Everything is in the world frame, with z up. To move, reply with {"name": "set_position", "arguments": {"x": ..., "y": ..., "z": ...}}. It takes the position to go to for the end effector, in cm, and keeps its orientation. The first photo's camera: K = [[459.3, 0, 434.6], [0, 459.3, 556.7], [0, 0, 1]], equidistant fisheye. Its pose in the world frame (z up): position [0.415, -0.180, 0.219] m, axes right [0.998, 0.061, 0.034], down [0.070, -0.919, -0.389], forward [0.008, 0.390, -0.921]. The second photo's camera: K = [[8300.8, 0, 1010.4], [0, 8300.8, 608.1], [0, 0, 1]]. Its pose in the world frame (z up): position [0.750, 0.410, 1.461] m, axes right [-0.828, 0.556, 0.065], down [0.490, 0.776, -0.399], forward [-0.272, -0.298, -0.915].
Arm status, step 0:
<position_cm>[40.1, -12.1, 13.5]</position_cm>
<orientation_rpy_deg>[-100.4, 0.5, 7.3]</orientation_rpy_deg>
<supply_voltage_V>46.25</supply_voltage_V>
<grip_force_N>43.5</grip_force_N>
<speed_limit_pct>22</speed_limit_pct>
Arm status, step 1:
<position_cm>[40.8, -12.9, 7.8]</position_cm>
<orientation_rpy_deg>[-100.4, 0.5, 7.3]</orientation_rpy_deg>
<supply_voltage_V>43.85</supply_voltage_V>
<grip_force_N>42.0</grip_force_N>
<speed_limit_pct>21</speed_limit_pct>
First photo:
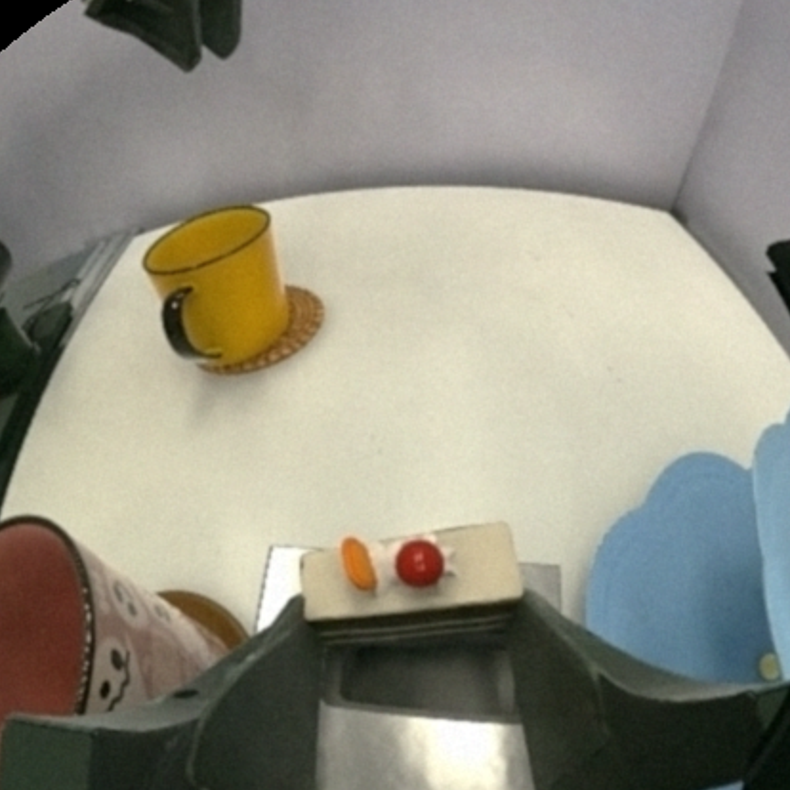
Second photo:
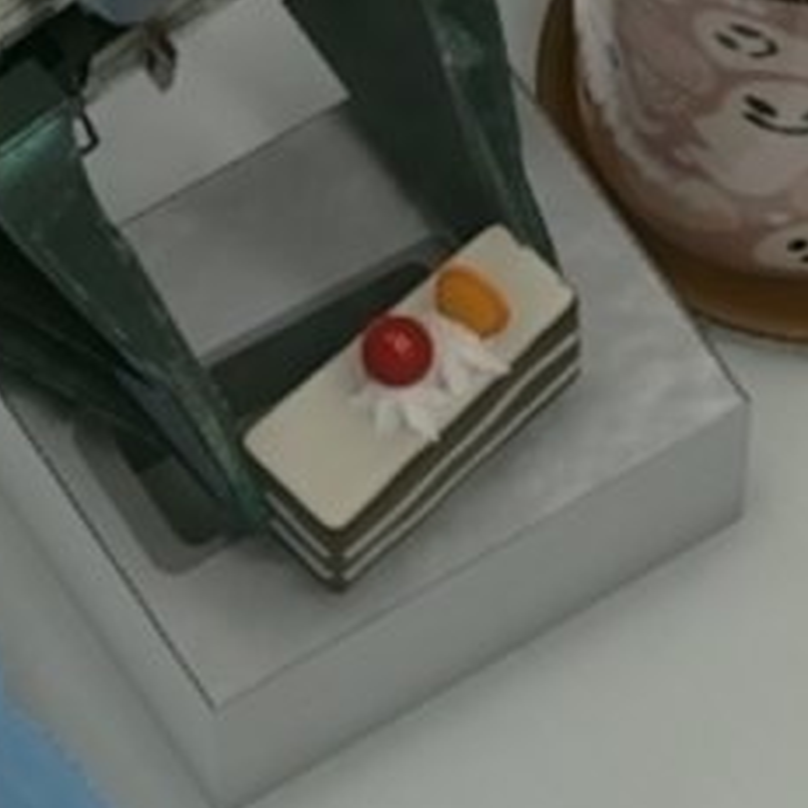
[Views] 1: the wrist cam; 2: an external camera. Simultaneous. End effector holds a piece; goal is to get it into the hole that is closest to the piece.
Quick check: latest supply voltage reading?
43.85 V
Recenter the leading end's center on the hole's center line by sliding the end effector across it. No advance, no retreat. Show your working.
Now at [40.8, -12.9, 7.8]
Move by [1.1, -2.1, 0.0]
x: 40.8 + 1.1 = 41.9
y: -12.9 - 2.1 = -15.0
z: 7.8 + 0.0 = 7.8
=> {"name": "set_position", "arguments": {"x": 41.9, "y": -15.0, "z": 7.8}}
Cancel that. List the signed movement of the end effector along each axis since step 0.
[0.7, -0.8, -5.7]
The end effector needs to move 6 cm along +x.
{"name": "set_position", "arguments": {"x": 46.8, "y": -12.9, "z": 7.8}}
